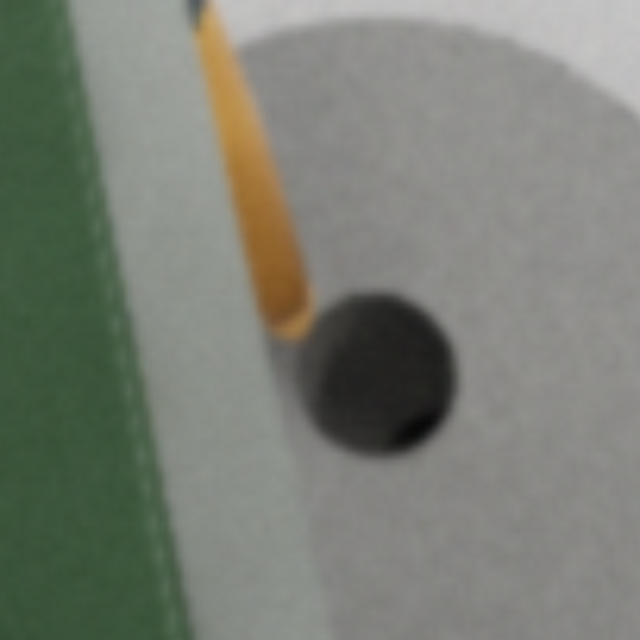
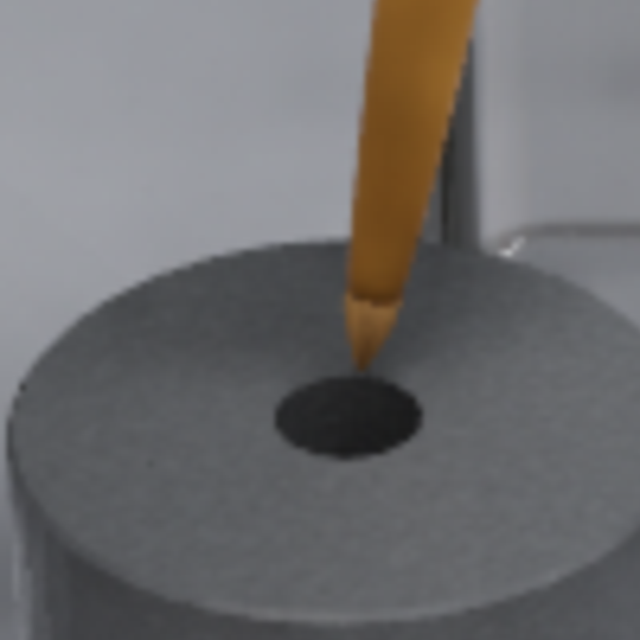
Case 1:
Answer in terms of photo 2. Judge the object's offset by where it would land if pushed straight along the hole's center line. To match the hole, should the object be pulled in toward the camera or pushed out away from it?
Pulled in

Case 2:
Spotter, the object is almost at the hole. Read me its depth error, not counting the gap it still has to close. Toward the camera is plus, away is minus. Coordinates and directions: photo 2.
-5.0 mm

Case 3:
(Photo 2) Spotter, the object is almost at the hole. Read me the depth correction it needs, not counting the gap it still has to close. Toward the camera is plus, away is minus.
+5.0 mm

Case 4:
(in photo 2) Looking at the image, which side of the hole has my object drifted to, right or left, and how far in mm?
Right, 0.9 mm

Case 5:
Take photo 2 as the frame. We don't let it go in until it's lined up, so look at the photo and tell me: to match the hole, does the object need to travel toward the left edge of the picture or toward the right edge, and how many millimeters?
Toward the left edge, 0.9 mm

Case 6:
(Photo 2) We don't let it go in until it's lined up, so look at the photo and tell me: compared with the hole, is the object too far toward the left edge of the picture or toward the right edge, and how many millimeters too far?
Toward the right edge, 0.9 mm

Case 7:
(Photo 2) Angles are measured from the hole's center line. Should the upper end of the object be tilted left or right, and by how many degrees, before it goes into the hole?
Left, 10.2 degrees

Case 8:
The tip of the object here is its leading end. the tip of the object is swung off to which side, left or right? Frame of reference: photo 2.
left

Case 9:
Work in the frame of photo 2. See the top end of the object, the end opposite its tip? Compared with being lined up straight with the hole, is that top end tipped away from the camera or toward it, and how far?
Away from the camera, 4.8 degrees.

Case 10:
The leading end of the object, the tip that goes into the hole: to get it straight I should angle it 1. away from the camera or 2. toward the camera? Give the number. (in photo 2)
1

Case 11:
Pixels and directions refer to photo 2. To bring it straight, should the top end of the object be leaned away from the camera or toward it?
Lean it 4.8 degrees toward the camera.
